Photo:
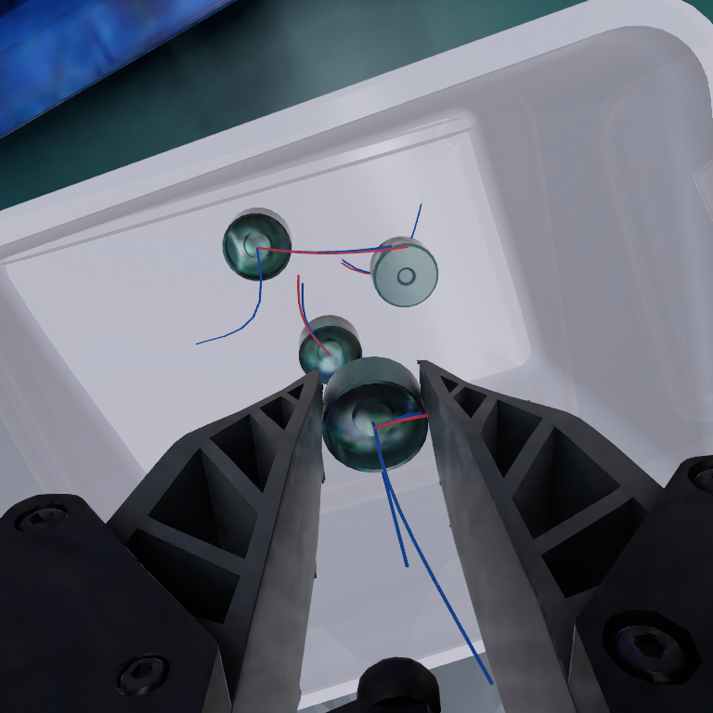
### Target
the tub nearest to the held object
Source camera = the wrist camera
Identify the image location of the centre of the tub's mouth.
(297, 445)
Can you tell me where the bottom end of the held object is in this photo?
(372, 399)
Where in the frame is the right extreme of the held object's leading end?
(421, 395)
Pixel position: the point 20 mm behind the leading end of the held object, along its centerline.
(377, 454)
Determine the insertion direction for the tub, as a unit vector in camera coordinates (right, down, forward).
[-0.08, -0.38, 0.92]
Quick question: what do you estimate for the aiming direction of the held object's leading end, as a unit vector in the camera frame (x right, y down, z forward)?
[-0.02, -0.41, 0.91]
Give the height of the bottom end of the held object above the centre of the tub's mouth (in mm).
1.2
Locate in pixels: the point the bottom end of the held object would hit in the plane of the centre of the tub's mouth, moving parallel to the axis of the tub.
(371, 397)
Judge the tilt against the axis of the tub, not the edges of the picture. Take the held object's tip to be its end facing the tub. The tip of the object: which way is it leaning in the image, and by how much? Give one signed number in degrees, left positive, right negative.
-4°
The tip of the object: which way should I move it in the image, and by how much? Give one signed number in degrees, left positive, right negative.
4°
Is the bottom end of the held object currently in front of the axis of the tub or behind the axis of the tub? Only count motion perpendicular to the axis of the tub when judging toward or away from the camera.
In front
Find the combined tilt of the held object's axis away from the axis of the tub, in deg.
4
